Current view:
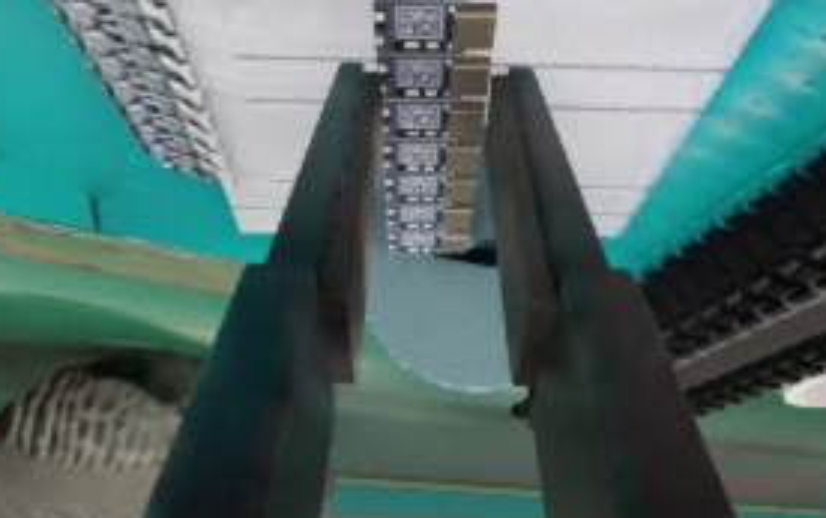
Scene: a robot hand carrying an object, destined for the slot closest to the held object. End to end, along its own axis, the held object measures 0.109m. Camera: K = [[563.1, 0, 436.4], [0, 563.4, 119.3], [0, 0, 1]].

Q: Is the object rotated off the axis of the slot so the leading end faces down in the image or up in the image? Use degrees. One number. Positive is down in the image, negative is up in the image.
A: 27.2

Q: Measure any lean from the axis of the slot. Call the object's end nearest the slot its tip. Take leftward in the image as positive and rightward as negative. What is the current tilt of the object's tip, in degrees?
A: -5.0°

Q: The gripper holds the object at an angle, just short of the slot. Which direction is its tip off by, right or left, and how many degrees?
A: Right, 5.0 degrees

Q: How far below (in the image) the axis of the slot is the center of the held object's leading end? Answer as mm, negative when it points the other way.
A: 0
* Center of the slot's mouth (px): [477, 252]
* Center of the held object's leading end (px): [427, 251]
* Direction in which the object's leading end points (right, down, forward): [-0.01, 0.69, 0.73]
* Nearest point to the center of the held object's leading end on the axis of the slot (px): [478, 252]
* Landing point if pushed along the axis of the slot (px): [427, 251]
